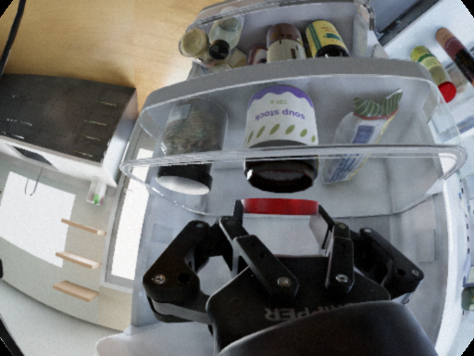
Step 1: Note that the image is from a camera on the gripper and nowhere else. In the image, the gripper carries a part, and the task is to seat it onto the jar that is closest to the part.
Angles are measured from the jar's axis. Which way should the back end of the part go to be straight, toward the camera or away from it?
Toward the camera, by 11°.
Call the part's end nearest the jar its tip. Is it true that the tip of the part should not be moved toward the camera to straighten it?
Yes
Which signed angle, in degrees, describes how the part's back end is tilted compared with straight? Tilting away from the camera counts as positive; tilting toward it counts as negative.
+11°
